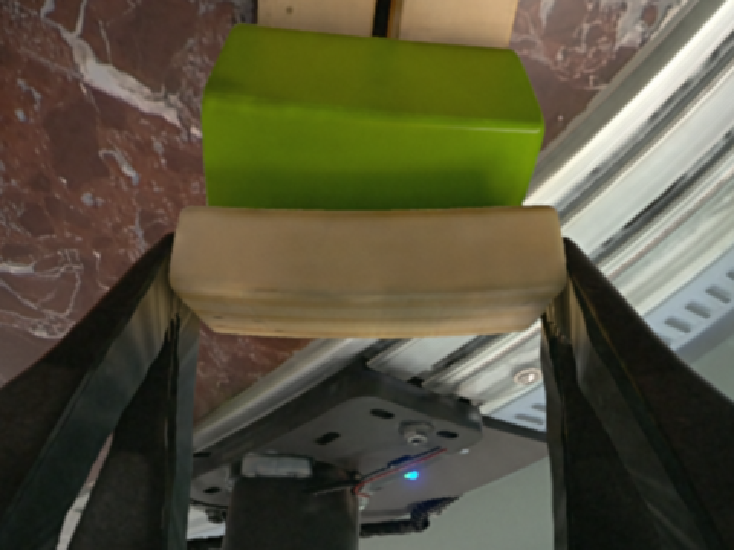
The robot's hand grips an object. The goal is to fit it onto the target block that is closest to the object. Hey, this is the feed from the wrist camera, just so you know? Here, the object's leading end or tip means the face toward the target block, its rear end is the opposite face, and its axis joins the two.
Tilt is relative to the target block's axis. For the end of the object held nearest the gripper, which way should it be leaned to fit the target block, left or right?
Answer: left
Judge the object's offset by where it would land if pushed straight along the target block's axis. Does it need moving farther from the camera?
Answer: No.
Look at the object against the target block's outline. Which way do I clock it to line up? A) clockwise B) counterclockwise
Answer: A
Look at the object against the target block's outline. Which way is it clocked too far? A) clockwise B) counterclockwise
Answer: B
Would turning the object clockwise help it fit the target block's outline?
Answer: Yes.
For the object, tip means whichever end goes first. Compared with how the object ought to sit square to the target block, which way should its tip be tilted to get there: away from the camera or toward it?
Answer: Away from the camera
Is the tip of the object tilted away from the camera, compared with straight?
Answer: No
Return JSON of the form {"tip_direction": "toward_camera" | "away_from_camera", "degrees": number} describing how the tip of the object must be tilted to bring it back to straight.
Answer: {"tip_direction": "away_from_camera", "degrees": 22}
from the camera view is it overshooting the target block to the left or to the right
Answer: to the right
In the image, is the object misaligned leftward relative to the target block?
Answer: No
